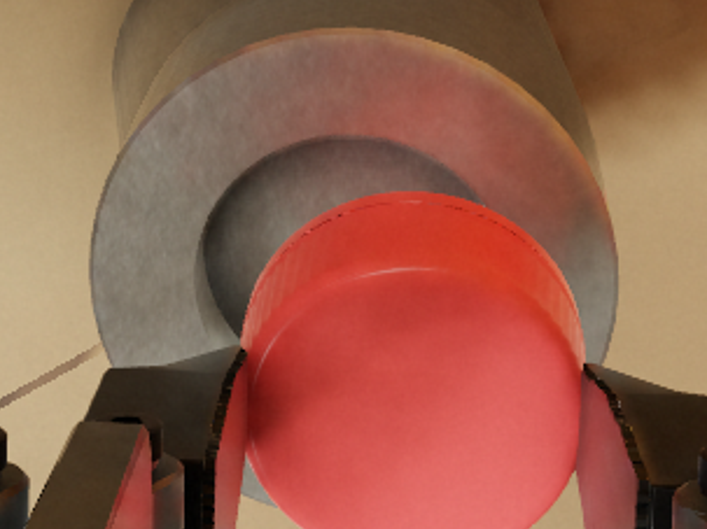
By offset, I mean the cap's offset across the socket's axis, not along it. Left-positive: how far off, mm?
-8.2 mm
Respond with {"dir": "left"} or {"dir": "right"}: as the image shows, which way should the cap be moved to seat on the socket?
{"dir": "left"}
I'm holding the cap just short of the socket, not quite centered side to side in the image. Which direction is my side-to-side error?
Rightward.
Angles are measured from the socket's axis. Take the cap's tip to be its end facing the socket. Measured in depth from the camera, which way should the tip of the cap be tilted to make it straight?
Away from the camera
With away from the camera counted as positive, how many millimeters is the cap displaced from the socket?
-5.7 mm
